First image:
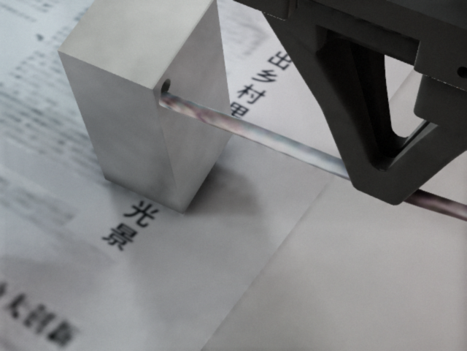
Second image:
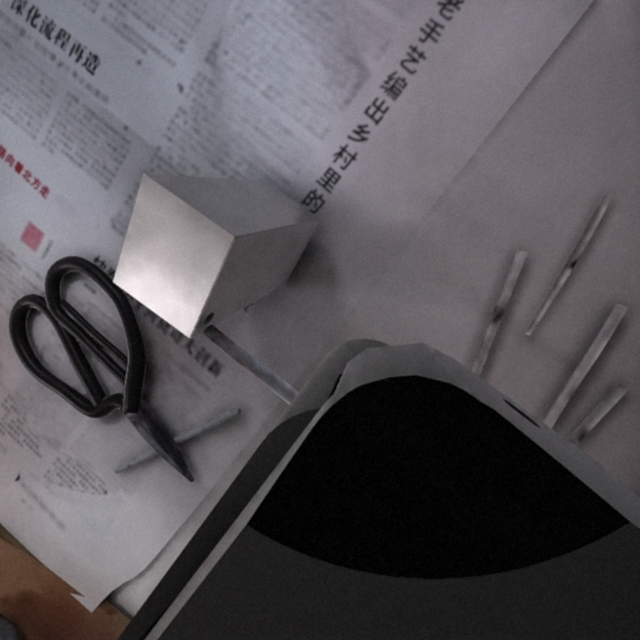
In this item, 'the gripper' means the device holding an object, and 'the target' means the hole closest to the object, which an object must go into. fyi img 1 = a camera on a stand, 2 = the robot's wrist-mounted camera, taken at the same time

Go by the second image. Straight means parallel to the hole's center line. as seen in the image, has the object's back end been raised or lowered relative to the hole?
it's been lowered.

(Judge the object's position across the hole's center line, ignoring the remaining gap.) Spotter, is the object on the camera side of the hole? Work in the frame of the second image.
No

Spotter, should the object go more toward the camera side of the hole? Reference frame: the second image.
Yes

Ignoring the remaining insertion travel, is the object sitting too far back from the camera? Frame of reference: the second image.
Yes.

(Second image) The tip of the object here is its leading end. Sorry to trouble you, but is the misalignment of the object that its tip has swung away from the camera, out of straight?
Yes

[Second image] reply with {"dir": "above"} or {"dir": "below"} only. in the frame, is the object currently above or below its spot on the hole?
{"dir": "below"}

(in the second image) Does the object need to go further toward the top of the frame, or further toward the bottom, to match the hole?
Further toward the top

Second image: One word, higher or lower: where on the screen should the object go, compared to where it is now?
higher
